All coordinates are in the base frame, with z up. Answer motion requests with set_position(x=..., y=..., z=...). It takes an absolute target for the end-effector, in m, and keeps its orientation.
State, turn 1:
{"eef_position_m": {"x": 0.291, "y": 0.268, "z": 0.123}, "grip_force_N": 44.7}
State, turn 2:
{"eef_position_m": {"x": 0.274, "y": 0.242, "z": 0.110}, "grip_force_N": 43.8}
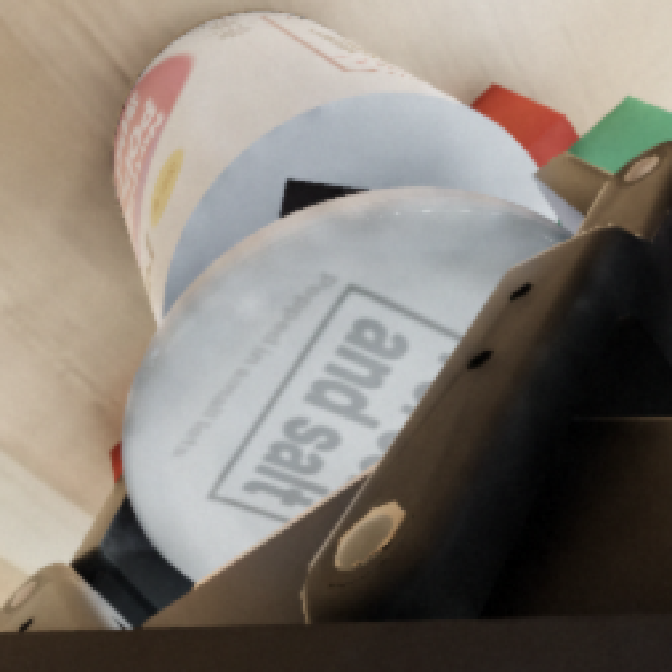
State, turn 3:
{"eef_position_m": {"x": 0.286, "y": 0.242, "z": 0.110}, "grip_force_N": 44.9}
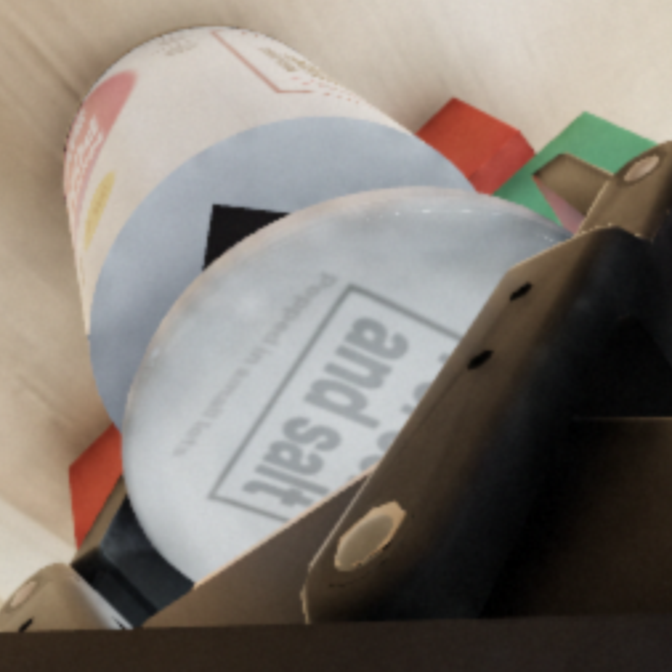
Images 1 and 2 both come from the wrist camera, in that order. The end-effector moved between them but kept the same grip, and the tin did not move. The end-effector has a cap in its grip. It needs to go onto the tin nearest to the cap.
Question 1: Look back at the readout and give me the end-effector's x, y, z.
{"x": 0.286, "y": 0.242, "z": 0.110}

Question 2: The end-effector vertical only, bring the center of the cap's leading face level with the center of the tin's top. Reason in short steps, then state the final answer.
Now at {"x": 0.286, "y": 0.242, "z": 0.110}
Move by {"x": 0.000, "y": 0.000, "z": -0.027}
x: 0.286 + 0.000 = 0.286
y: 0.242 + 0.000 = 0.242
z: 0.110 - 0.027 = 0.083
=> set_position(x=0.286, y=0.242, z=0.083)

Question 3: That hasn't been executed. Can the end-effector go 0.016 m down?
set_position(x=0.286, y=0.242, z=0.094)
